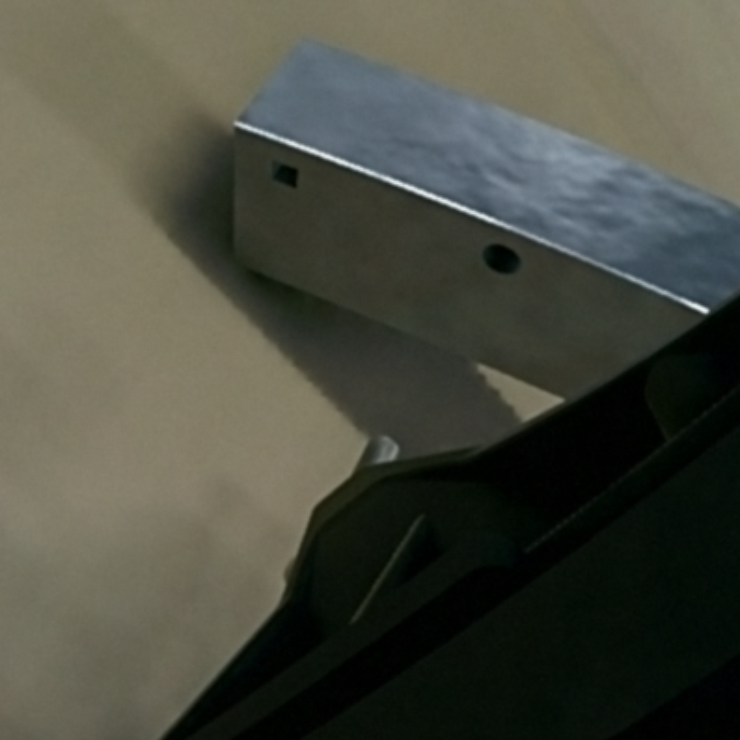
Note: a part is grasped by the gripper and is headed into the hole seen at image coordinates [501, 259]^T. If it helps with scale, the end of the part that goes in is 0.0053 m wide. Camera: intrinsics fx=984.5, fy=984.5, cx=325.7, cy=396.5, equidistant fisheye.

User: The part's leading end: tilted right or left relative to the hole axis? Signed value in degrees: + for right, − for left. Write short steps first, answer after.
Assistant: Leading end at [385, 443]
10 mm back along its center line: [360, 492]
If it were straight, that would be at [361, 493]
The difference has a component of 1.4 px left
At about 6.4 px/mm, that's 1.4 / 6.4 = 0.2 mm
Its rear end leans asin(0.2 / 10) = 1° that way, so its leading end points right
Final answer: +1
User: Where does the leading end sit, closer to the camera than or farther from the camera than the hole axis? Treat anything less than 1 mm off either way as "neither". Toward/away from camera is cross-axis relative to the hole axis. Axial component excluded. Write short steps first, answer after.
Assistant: Leading end at [385, 443], hole at [501, 259]
Gap along the axis ≈ 31.8 mm
Pushed straight in, it lands at [453, 302]
Its miss has a component of 59.0 px farther from the camera
Scale that way ≈ 3.7 px/mm
Offset = 59.0 / 3.7 = 15.9 mm
Final answer: farther
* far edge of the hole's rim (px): [495, 271]
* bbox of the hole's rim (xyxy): [482, 244, 521, 274]
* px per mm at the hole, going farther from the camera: 4.0
